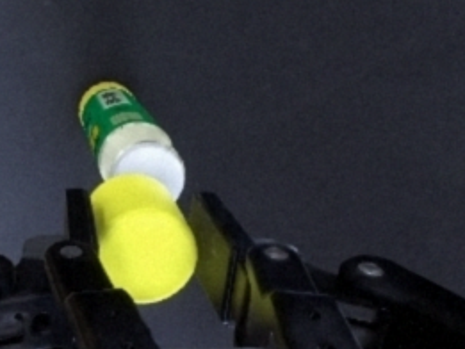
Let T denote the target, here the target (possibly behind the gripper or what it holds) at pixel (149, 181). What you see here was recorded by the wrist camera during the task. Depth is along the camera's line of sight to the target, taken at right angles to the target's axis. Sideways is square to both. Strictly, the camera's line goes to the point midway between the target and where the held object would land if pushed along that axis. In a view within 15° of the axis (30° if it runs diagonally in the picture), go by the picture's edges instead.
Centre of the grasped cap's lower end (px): [129, 216]
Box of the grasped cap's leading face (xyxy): [83, 173, 175, 257]
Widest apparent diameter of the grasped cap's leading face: 93 px
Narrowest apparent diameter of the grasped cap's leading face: 83 px
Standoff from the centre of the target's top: 10.0 mm
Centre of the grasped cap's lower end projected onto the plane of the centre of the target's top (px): [124, 205]

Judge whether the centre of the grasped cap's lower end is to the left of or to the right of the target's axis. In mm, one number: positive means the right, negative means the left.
-11.4

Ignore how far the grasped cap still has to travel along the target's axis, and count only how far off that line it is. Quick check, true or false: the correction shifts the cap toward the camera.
True

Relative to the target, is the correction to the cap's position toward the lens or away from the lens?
Toward the lens

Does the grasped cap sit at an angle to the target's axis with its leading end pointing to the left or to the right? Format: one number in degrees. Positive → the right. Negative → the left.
1.3
